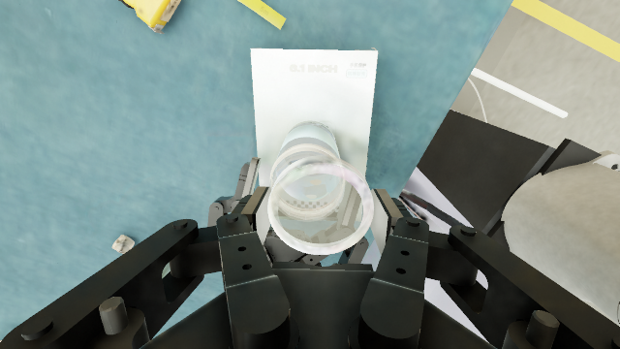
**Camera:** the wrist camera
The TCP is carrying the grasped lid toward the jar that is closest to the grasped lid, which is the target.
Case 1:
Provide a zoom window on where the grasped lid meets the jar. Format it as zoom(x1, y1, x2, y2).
zoom(200, 60, 420, 280)
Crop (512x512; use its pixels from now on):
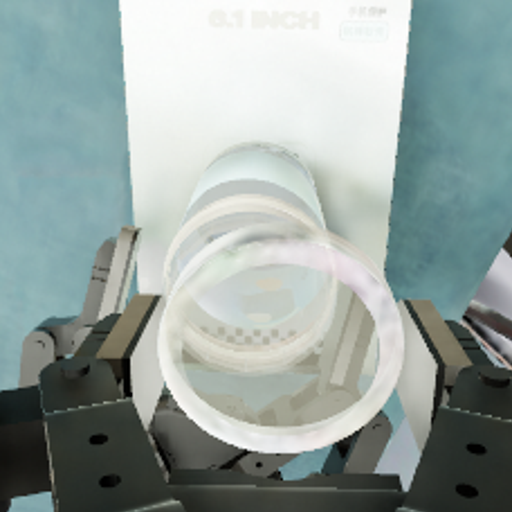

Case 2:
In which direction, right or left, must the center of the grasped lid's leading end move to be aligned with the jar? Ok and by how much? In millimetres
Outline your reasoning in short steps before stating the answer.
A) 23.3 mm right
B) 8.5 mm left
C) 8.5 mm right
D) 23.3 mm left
Leading end at [280, 331], jar at [248, 298]
Gap along the axis ≈ 35.7 mm
Pushed straight on, it lands at [278, 272]
Its miss has a component of 28.9 px right
Scale that way ≈ 3.39 px/mm
Offset = 28.9 / 3.39 = 8.5 mm
So: B

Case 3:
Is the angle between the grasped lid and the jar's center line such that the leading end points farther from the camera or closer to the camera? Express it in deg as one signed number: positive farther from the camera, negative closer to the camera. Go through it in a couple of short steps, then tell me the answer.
Leading end at [280, 331]
10 mm back along its center line: [281, 353]
If it were straight, that would be at [281, 353]
The difference has a component of 0.0 px closer to the camera
At about 3.87 px/mm, that's 0.0 / 3.87 = 0.0 mm
Its back end leans asin(0.0 / 10) = 0° that way
So: 0

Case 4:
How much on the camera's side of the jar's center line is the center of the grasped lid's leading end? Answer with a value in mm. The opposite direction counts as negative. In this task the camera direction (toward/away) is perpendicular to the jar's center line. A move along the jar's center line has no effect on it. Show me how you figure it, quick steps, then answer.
Leading end at [280, 331], jar at [248, 298]
Gap along the axis ≈ 35.7 mm
Pushed straight on, it lands at [278, 272]
Its miss has a component of 26.7 px closer to the camera
Scale that way ≈ 3.1 px/mm
Offset = 26.7 / 3.1 = 8.6 mm
So: 8.6

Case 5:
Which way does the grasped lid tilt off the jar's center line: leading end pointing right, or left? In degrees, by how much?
0°

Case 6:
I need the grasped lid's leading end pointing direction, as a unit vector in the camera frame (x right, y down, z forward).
[0.02, -0.39, 0.92]

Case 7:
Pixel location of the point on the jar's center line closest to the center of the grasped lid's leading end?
[244, 362]
